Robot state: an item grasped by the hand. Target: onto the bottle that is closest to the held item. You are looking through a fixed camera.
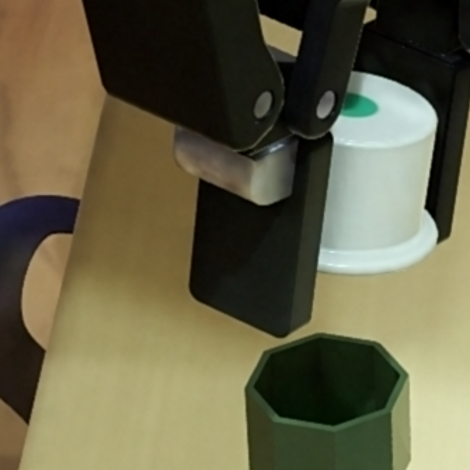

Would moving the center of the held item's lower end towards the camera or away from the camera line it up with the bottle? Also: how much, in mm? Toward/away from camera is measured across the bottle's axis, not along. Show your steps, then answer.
Bottom at x=331, y=229, bottle at x=326, y=381
Gap along the axis ≈ 33.8 mm
Pushed straight on, it lands at x=337, y=385
Its miss has a component of 5.2 px towards the camera
Scale that way ≈ 3.41 px/mm
Offset = 5.2 / 3.41 = 1.5 mm
Answer: Away, 1.5 mm
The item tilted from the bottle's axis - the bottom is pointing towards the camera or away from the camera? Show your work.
Bottom at x=331, y=229
20 mm back along its center line: x=346, y=123
If it were straight, that would be at x=328, y=130
The difference has a component of 9.4 px away from the camera
At about 3.27 px/mm, that's 9.4 / 3.27 = 2.9 mm
Its tail end leans asin(2.9 / 20) = 8° that way, so its bottom points towards the camera
Answer: Towards
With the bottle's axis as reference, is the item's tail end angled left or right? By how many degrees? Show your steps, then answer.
Bottom at x=331, y=229
20 mm back along its center line: x=346, y=123
If it were straight, that would be at x=328, y=130
The difference has a component of 19.0 px right
At about 5.94 px/mm, that's 19.0 / 5.94 = 3.2 mm
Its tail end leans asin(3.2 / 20) = 9° that way, so its bottom points left
Answer: Right, 9°
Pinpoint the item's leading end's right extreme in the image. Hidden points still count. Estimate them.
x=436, y=240
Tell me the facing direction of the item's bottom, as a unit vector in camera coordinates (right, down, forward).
[-0.13, 0.85, 0.51]
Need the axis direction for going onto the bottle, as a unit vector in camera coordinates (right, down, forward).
[0.02, 0.77, 0.64]
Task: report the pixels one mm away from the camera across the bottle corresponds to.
3.4
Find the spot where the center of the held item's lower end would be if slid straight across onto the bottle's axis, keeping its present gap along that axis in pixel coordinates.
x=320, y=224
